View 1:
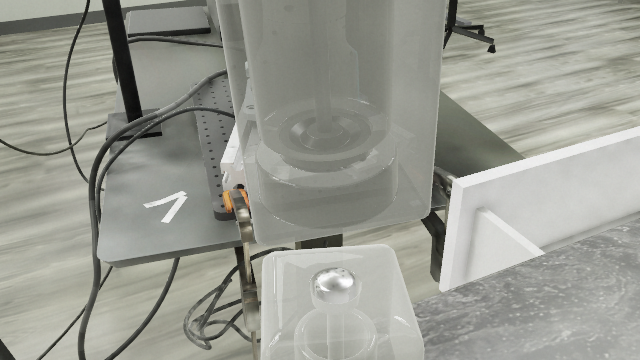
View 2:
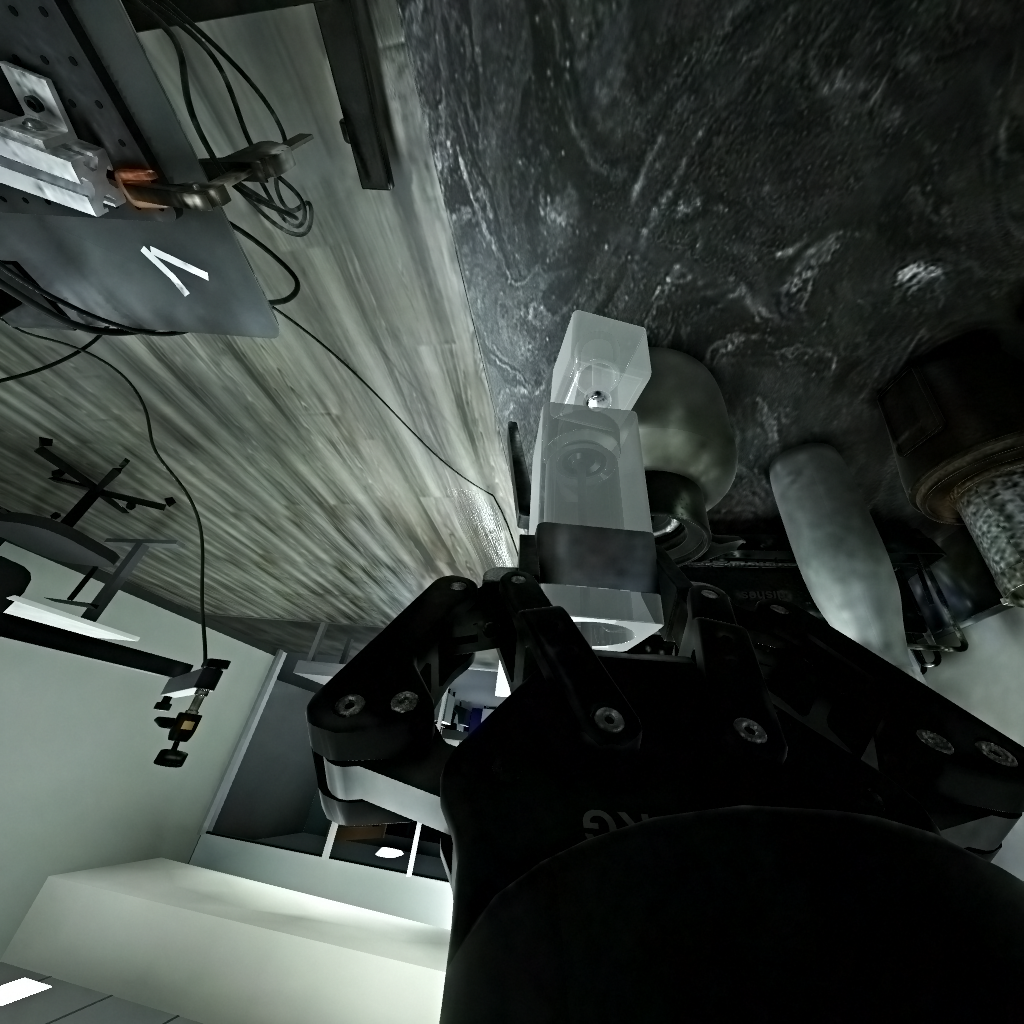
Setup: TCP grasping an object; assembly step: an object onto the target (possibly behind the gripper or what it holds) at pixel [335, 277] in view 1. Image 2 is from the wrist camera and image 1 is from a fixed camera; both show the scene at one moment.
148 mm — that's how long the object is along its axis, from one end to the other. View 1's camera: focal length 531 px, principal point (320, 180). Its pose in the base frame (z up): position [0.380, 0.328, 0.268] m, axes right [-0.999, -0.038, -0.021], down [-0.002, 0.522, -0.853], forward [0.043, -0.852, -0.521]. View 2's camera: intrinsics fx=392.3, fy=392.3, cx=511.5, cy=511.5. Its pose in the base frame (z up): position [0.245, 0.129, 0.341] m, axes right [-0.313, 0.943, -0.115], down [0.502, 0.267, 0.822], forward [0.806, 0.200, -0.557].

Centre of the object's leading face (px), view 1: (327, 183)
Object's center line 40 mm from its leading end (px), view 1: (320, 54)
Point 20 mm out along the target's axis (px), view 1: (334, 224)
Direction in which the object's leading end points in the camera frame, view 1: [0.06, 0.82, 0.57]
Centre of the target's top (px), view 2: (597, 405)
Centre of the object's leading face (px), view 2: (580, 437)
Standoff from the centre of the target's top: 28.2 mm
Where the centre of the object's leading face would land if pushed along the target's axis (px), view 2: (581, 402)
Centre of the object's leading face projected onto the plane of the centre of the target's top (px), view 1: (329, 258)

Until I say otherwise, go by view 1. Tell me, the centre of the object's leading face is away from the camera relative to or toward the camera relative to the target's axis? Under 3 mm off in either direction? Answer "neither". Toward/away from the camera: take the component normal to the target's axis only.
Away

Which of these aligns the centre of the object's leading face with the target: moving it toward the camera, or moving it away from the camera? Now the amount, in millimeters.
Toward, 9.1 mm

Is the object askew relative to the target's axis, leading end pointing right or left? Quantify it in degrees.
Right, 2°

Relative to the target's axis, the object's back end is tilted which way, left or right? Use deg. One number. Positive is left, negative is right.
2

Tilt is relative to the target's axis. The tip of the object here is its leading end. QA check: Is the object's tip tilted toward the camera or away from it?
The tip is tilted 3° away from the camera.

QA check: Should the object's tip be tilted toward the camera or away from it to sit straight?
The tip should be tilted 3° toward the camera.

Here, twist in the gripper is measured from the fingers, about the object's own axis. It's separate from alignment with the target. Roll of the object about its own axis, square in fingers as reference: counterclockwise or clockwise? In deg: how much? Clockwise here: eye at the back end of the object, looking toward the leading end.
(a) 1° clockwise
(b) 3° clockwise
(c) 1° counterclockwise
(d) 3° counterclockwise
b

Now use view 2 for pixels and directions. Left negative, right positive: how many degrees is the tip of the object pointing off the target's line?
-2°
